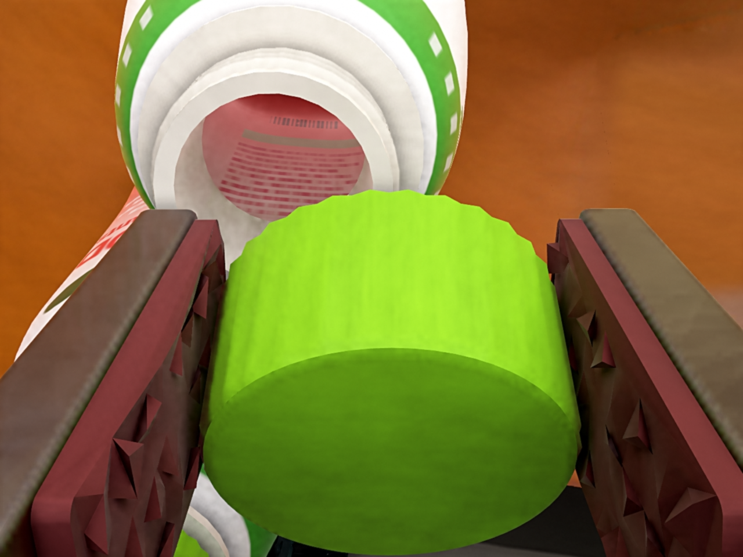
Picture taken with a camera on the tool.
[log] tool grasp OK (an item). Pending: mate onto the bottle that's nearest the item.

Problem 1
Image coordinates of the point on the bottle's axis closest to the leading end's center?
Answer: (265, 236)
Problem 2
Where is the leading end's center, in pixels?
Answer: (387, 321)
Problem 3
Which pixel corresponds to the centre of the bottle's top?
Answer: (274, 193)
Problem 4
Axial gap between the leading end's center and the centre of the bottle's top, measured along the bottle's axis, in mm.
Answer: 12.5 mm
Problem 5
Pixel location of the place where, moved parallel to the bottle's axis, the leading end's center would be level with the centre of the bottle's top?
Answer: (380, 269)
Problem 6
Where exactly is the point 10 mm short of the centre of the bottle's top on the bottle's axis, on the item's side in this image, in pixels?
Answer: (267, 226)
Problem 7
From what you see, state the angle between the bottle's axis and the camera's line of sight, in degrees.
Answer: 18
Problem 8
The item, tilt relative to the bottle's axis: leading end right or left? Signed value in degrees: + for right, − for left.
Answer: +2
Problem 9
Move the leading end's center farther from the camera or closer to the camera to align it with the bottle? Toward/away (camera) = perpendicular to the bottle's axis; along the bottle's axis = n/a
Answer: Closer
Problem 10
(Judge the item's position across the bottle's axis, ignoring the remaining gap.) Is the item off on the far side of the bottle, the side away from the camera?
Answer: Yes
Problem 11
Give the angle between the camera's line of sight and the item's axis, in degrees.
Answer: 47
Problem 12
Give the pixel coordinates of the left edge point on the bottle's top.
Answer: (152, 191)
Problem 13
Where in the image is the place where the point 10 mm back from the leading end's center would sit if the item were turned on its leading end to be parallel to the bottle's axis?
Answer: (395, 376)
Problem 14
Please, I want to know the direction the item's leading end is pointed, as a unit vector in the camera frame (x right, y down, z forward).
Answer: [0.00, -0.70, 0.72]
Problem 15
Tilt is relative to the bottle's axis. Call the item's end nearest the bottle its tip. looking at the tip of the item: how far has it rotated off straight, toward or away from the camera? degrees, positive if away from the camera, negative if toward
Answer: -20°
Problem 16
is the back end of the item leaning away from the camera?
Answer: yes
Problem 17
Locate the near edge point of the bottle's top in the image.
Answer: (271, 70)
